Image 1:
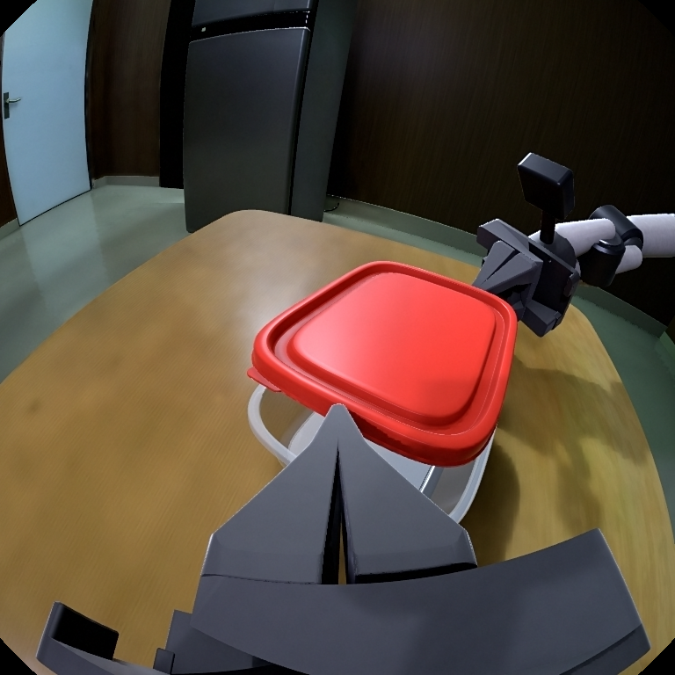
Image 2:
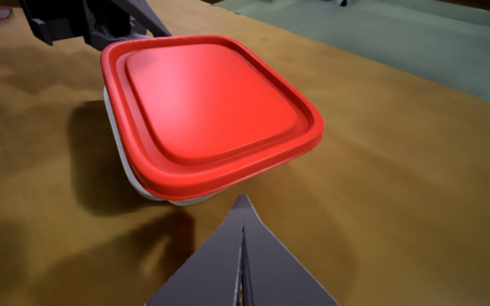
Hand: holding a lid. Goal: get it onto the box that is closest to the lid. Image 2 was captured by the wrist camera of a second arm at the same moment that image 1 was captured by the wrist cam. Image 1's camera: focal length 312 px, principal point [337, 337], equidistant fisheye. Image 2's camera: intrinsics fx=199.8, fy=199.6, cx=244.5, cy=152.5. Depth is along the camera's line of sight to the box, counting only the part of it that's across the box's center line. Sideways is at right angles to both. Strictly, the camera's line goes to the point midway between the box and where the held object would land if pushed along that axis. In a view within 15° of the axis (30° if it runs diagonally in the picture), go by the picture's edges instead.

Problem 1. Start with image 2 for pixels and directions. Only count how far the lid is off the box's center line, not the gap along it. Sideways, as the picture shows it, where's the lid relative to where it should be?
Too far right
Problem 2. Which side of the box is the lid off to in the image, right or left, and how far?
Right, 15 mm
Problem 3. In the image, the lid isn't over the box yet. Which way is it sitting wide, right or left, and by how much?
Right, 15 mm
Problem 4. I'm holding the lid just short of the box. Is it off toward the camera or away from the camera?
It's off toward the camera.
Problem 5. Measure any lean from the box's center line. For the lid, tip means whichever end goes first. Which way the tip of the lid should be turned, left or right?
It should be turned to the right.
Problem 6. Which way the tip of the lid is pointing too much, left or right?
It points too much to the left.
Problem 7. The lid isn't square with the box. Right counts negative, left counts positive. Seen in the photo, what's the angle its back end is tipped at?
-7.5°
